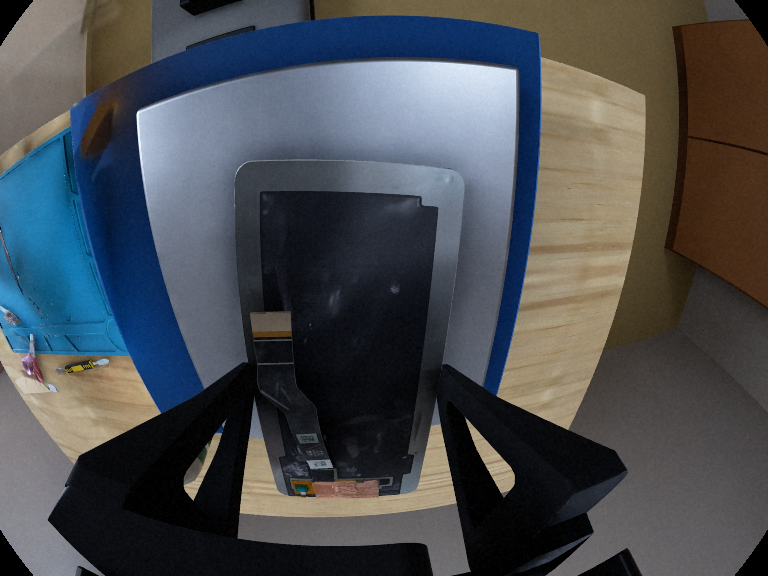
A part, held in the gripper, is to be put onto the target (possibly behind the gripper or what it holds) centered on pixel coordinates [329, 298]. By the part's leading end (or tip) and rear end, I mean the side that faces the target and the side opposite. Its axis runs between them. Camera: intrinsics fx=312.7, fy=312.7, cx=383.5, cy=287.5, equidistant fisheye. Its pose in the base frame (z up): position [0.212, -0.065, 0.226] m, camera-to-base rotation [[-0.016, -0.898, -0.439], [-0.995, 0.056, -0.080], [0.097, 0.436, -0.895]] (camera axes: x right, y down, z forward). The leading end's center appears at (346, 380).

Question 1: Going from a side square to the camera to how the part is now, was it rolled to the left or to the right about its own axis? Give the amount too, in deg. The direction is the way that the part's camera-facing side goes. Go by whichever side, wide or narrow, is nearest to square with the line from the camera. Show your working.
Across its leading end, its midline runs from (252, 377) to (439, 378)
Square to the camera, that would run from (252, 379) to (439, 376)
So it's rolled about 1° to the right
=> 1 degree right
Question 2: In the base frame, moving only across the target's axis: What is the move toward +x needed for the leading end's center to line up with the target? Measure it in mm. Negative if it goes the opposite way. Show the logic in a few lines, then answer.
Move to the right ≈ -8.2 mm, along [-0.14, -0.99, 0.00]
Move further from the camera ≈ -22.4 mm, along [-0.99, 0.14, 0.00]
x: -8.2 × -0.14 + -22.4 × -0.99 = 23.3 mm
=> 23.3
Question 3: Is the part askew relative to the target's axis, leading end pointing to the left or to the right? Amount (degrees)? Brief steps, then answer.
Leading end at (346, 380)
20 mm back along its center line: (347, 415)
If it were straight, that would be at (346, 420)
The difference has a component of 0.6 px to the right
At about 2.98 px/mm, that's 0.6 / 2.98 = 0.2 mm
Its rear end leans asin(0.2 / 20) = 1° that way, so its leading end points to the left
=> 1 degree left
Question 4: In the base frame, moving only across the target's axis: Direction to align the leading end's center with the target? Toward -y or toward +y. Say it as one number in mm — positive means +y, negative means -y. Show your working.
Move to the right ≈ -8.2 mm, along [-0.14, -0.99, 0.00]
Move further from the camera ≈ -22.4 mm, along [-0.99, 0.14, 0.00]
y: -8.2 × -0.99 + -22.4 × 0.14 = 5.0 mm
=> 5.0
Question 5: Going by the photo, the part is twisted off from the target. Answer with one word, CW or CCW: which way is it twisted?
CW
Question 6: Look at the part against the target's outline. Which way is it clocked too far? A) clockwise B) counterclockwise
A
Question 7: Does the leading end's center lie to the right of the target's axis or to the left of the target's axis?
right
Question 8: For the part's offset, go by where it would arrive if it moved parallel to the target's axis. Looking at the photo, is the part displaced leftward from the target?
No
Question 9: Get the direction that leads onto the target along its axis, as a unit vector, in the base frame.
[0.00, 0.00, -1.00]
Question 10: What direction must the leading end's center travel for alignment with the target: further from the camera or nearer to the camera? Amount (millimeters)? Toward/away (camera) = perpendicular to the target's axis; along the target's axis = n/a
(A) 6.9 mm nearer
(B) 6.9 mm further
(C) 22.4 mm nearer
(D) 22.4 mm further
C
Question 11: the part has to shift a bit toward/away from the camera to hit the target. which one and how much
toward, 22.4 mm
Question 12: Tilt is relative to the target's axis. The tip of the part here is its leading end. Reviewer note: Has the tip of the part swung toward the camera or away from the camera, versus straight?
The tip has swung 7° away from the camera.
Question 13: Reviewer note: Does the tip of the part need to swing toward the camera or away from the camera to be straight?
The tip needs to swing 7° toward the camera.
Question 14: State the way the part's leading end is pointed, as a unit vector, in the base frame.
[-0.12, 0.03, -0.99]
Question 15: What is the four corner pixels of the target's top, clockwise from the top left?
(133, 97), (520, 68), (474, 425), (227, 438)
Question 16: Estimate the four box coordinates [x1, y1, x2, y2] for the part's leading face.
[236, 161, 465, 493]
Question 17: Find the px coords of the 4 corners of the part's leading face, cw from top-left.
(236, 161), (465, 170), (415, 490), (279, 493)
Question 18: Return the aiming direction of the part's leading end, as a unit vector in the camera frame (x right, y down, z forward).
[-0.12, -0.32, 0.94]
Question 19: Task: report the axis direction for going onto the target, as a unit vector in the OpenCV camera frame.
[-0.10, -0.44, 0.89]
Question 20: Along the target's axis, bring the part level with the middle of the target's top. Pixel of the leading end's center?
(346, 344)
